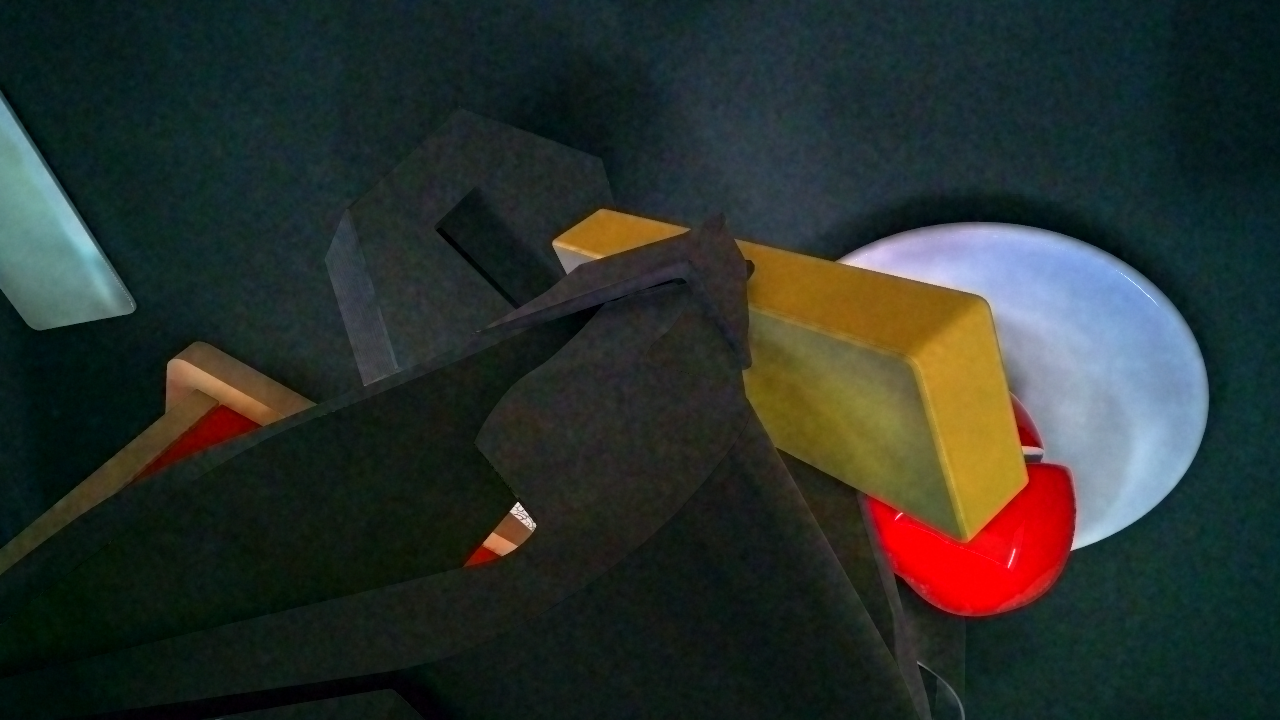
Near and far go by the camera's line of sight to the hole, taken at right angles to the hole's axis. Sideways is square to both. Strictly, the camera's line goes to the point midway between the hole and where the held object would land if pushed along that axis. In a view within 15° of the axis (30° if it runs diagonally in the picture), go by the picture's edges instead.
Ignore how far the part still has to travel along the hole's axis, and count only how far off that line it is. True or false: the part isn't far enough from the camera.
False
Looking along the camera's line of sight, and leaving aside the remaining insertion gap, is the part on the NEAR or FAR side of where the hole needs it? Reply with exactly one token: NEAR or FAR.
FAR
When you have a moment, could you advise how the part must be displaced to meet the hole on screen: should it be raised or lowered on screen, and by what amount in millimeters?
Raised, 14 mm
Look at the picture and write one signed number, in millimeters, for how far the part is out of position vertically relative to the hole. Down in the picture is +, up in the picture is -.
+14 mm
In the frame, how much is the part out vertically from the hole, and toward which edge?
14 mm, toward the bottom edge
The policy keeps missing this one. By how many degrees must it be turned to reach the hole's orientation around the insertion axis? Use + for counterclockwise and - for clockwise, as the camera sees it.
11°
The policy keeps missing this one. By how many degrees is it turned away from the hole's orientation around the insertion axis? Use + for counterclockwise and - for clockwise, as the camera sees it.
-11°
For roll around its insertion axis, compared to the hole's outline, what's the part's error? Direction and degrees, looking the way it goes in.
Clockwise 11°
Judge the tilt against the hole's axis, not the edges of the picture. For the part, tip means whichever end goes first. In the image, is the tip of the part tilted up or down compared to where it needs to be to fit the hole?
up
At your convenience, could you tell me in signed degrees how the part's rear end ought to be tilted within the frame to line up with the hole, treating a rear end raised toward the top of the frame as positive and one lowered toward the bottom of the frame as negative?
+21°
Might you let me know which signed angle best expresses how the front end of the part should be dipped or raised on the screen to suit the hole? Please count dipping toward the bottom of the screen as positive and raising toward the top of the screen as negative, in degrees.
+21°
